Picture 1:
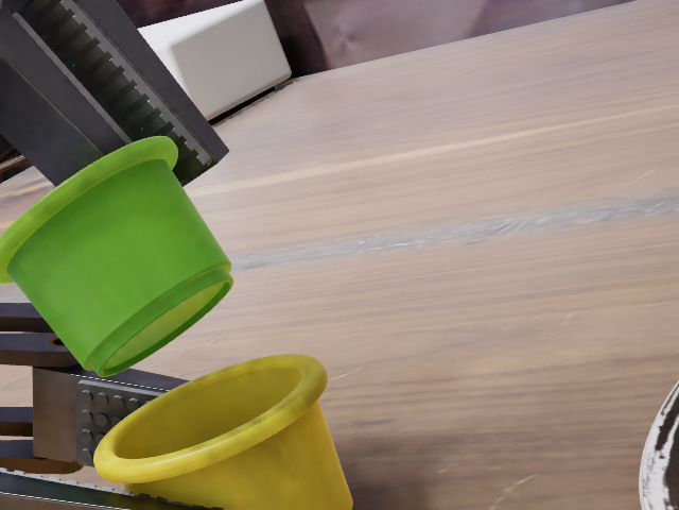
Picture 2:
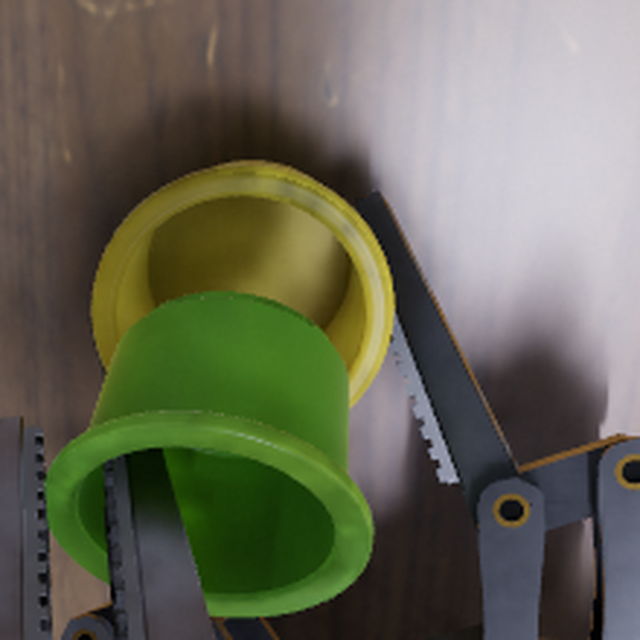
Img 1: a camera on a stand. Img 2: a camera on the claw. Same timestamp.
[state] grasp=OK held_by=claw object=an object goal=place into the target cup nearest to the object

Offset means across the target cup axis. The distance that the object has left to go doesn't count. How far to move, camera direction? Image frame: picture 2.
1.8 mm toward the camera.
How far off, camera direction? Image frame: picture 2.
1.8 mm too far from the camera.
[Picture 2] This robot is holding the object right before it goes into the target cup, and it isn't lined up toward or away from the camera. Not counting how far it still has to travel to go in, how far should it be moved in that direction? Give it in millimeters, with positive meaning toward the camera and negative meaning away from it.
+1.8 mm
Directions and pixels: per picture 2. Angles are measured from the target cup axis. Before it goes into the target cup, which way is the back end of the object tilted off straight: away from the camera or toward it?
The back end is tilted 26° away from the camera.
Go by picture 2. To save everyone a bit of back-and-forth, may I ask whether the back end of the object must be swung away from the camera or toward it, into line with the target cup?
Toward
